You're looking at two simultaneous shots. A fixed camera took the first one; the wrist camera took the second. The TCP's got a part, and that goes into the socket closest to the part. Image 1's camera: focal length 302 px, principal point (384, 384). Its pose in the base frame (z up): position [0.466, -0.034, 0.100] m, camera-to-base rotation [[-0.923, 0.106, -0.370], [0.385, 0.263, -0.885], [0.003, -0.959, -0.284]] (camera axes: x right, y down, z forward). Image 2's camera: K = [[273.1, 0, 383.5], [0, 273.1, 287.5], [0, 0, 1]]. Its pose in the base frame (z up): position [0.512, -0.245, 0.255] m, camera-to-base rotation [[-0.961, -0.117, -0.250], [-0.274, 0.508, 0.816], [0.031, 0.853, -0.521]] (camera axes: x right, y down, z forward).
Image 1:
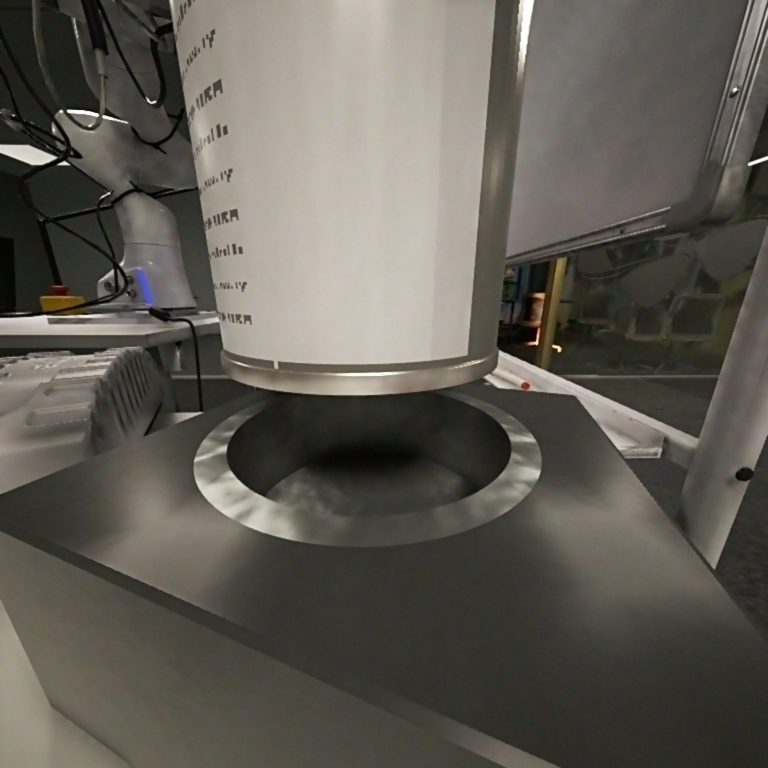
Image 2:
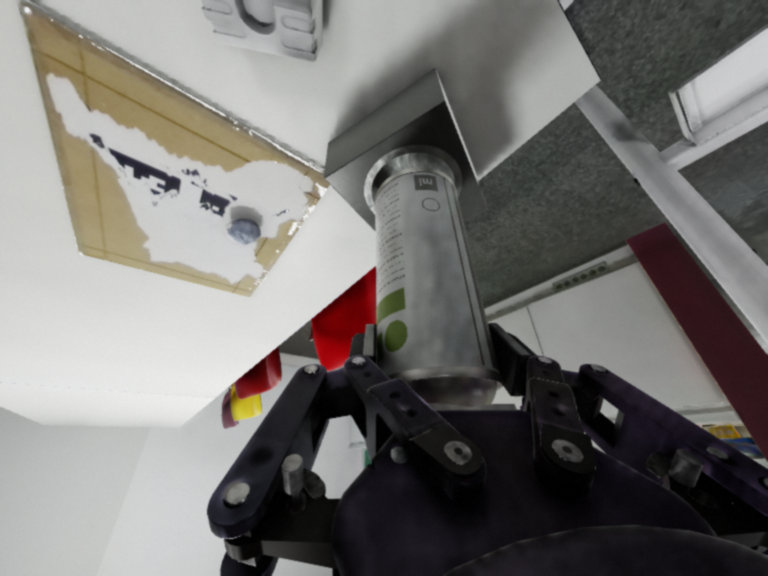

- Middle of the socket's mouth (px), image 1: (371, 425)
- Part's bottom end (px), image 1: (363, 354)
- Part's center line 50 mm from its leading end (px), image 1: (358, 121)
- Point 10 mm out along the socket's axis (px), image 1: (371, 389)
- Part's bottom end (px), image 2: (415, 203)
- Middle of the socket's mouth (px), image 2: (412, 191)
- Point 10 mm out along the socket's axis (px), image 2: (413, 199)
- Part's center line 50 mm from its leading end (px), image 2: (421, 253)
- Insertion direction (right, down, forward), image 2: [-0.03, -0.85, 0.52]
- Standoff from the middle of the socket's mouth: 0.019 m
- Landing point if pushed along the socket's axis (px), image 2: (413, 188)
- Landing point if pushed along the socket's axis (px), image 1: (364, 420)

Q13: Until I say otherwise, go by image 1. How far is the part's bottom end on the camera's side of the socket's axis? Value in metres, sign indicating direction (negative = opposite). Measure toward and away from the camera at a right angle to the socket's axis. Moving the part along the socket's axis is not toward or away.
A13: -0.003

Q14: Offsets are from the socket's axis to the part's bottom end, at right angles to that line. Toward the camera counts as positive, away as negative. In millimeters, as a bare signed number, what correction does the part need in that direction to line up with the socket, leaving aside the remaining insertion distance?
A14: 3

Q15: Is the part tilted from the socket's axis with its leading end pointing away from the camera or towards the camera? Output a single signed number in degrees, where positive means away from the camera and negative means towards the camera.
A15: 0

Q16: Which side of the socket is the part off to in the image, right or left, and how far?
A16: Left, 2 mm

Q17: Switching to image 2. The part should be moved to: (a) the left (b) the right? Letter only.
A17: a

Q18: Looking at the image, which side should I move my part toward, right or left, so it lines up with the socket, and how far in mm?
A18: Left, 1 mm
